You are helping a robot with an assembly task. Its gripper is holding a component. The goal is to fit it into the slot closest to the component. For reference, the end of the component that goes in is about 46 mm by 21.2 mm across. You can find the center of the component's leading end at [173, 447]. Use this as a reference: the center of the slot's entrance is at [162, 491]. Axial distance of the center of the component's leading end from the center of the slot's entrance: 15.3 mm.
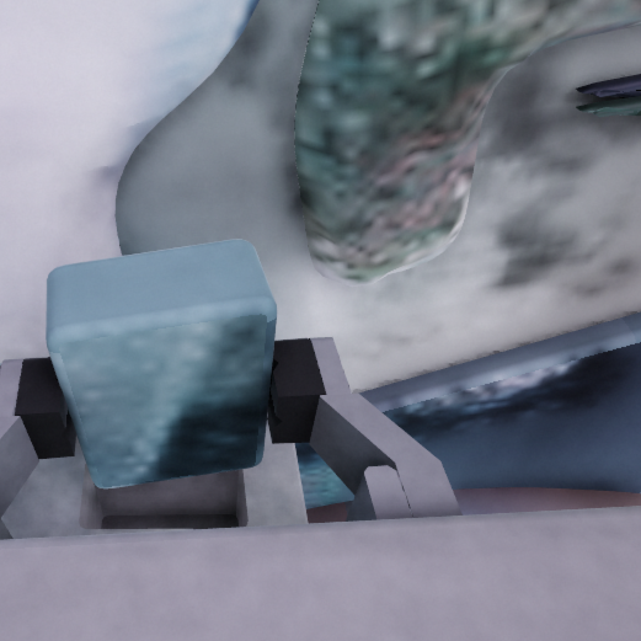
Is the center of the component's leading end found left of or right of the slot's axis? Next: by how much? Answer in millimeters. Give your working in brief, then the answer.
Leading end at [173, 447], slot at [162, 491]
Gap along the axis ≈ 15.3 mm
Pushed straight in, it lands at [176, 476]
Its miss has a component of 15.1 px right
Scale that way ≈ 3.4 px/mm
Offset = 15.1 / 3.4 = 4.4 mm
Answer: 4.4 mm right

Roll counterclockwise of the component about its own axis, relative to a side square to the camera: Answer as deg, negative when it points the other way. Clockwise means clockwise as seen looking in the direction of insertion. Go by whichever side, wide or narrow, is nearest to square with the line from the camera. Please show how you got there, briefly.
Across its leading end, its midline runs from [96, 459] to [251, 436]
Square to the camera, that would run from [96, 457] to [251, 437]
So it's rolled about 1° counterclockwise
Answer: 1

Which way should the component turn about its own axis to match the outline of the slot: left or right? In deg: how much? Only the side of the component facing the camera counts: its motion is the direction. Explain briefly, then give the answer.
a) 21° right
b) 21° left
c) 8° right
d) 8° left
Across its leading end, its midline runs from [96, 459] to [251, 436]
Matched to the slot, that would run from [96, 450] to [253, 445]
So it's rolled about 8° right
Answer: d

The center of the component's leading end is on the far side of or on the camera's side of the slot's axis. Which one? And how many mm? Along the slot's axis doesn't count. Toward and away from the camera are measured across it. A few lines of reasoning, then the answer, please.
Leading end at [173, 447], slot at [162, 491]
Gap along the axis ≈ 15.3 mm
Pushed straight in, it lands at [176, 476]
Its miss has a component of 13.8 px away from the camera
Scale that way ≈ 3.05 px/mm
Offset = 13.8 / 3.05 = 4.5 mm
Answer: 4.5 mm to the far side

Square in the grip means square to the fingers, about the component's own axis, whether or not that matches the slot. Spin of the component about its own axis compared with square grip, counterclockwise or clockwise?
Counterclockwise

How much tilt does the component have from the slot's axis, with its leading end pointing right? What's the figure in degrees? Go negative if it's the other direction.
1

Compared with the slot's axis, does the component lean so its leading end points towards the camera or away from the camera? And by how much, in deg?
1° away

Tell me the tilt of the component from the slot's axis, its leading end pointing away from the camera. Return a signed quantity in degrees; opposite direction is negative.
1

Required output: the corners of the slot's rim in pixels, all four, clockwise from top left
[85, 458], [242, 455], [249, 528], [77, 529]

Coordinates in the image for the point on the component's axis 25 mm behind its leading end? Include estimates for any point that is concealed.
[166, 393]

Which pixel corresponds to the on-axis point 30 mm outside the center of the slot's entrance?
[155, 432]
